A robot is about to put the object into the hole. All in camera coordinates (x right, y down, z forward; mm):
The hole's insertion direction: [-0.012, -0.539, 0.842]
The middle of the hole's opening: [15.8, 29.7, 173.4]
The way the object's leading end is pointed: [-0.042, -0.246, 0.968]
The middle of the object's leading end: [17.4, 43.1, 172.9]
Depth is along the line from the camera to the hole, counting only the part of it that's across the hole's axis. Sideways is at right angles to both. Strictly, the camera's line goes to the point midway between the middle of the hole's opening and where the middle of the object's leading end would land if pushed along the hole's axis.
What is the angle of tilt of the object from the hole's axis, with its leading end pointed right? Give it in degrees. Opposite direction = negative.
-4
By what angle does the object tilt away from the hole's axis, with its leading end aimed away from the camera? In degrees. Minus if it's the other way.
18
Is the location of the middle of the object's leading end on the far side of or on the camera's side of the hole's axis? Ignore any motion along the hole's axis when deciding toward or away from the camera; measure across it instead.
Far side
